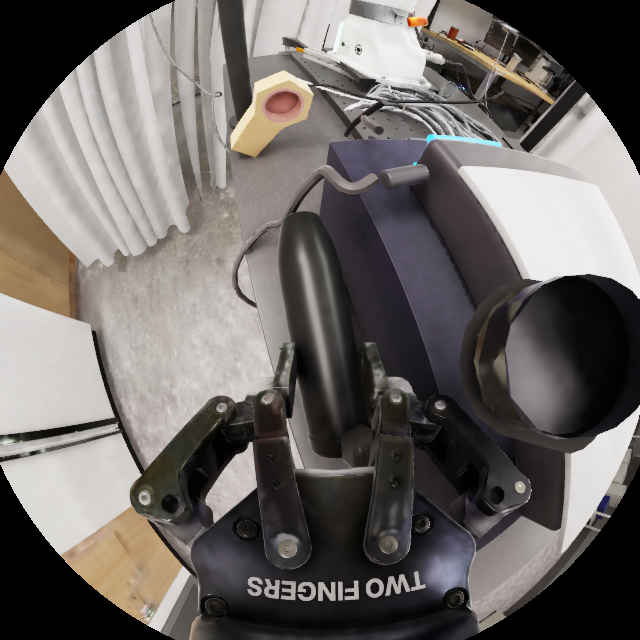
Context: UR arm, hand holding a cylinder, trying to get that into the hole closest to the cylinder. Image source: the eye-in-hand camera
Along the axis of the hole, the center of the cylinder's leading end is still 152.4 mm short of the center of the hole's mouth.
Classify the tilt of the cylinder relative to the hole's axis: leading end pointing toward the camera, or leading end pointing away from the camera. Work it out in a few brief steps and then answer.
If it were straight, the cylinder would be seen about 56° from end-on
It's seen about 63° from end-on
Its rear end leans 63 - 56 = 7° away from the camera, so its leading end points toward the camera
Answer: Toward

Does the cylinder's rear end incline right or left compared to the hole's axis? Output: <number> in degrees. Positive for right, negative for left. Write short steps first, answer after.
Leading end at (300,219)
50 mm back along its center line: (313,291)
If it were straight, that would be at (318,288)
The difference has a component of 6.1 px left
At about 1.67 px/mm, that's 6.1 / 1.67 = 3.7 mm
Its rear end leans asin(3.7 / 50) = 4° that way, so its leading end points right
Answer: -4

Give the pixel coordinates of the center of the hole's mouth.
(283,106)

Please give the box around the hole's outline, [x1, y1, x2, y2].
[264, 91, 301, 120]

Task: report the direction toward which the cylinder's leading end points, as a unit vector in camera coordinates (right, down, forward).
[-0.18, -0.98, 0.05]

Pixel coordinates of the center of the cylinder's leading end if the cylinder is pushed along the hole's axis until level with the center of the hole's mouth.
(270,109)
